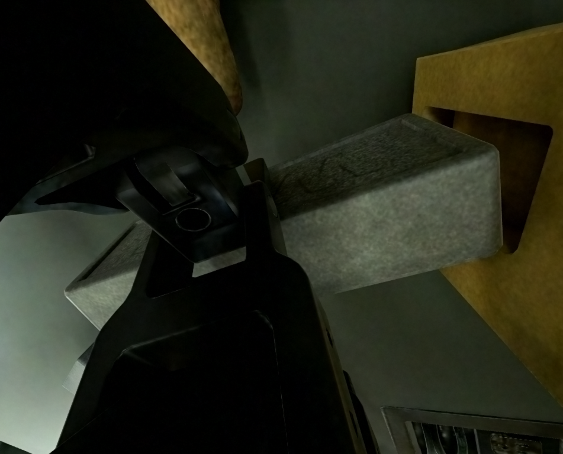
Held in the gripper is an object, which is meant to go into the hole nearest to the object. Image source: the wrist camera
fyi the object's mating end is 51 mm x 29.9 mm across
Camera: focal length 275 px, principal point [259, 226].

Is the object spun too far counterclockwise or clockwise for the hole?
Clockwise
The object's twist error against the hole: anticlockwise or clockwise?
The twist error is clockwise.
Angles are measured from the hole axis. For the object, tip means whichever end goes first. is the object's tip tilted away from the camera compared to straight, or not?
no
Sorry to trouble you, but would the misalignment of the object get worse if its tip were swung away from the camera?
No
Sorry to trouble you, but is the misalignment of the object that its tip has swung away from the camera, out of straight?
No
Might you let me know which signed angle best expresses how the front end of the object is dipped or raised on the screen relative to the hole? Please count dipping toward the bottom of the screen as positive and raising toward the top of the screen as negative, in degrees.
-13°
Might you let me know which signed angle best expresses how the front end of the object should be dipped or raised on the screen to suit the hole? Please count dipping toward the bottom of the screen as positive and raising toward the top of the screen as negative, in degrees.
+13°
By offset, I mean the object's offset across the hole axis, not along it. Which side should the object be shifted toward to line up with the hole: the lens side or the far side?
the far side
